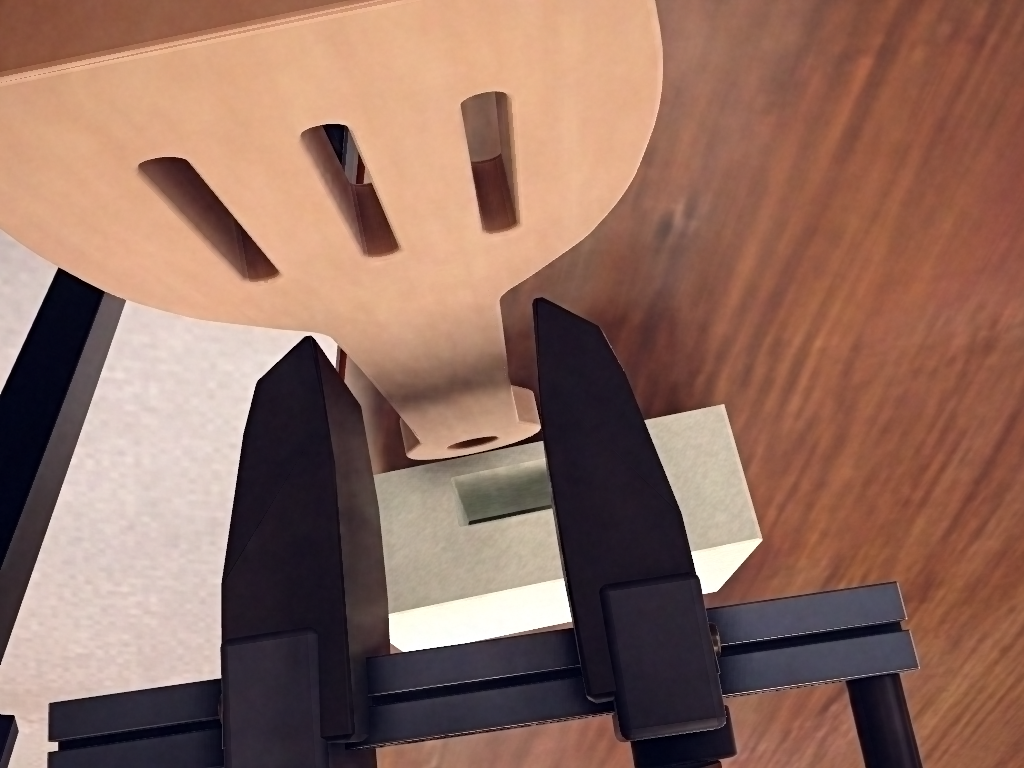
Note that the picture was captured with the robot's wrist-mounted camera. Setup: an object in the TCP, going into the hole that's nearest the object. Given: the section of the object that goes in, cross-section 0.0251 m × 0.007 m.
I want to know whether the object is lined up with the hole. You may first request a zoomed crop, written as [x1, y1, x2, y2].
[180, 70, 690, 580]
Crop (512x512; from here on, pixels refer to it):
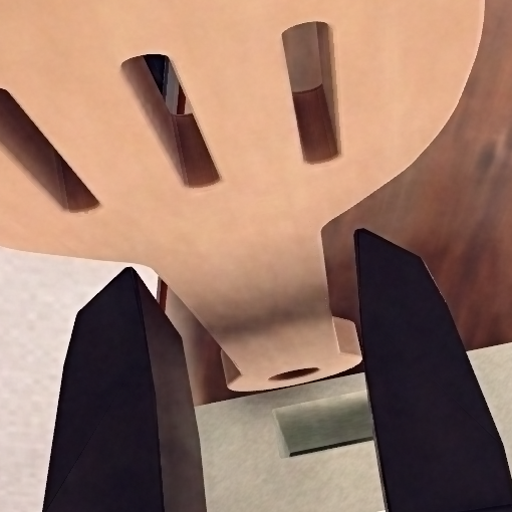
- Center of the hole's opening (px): (346, 419)
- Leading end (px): (296, 366)
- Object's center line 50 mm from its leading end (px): (272, 314)
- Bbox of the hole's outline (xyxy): [271, 380, 422, 459]
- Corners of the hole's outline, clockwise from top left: (271, 409), (411, 380), (422, 430), (280, 459)
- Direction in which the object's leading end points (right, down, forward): [0.03, 0.20, 0.98]
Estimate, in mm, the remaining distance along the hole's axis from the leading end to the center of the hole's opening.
Hard to tell from nearly end-on: probably 0 to 9 mm. A look from the side would help.
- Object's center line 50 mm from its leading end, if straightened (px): (268, 266)
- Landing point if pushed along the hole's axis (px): (298, 375)
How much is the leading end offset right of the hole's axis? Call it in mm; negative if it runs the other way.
-7.3
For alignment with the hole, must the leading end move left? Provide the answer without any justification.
No
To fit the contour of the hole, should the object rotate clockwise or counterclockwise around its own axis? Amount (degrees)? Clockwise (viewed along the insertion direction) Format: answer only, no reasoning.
Clockwise, 1°
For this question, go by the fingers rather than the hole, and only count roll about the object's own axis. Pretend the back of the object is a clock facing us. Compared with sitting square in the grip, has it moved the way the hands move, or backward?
It has moved backward, 4°.
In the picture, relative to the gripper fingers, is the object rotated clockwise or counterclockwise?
It's rotated counterclockwise.
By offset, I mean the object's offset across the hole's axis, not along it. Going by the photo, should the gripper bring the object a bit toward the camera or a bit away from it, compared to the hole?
A bit toward the camera, 11.0 mm.
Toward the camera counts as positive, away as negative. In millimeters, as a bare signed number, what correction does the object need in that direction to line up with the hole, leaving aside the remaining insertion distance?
11.0
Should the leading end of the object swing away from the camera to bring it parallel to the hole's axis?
No
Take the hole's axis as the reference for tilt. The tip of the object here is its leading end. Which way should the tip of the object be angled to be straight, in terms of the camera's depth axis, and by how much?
Toward the camera, 9°
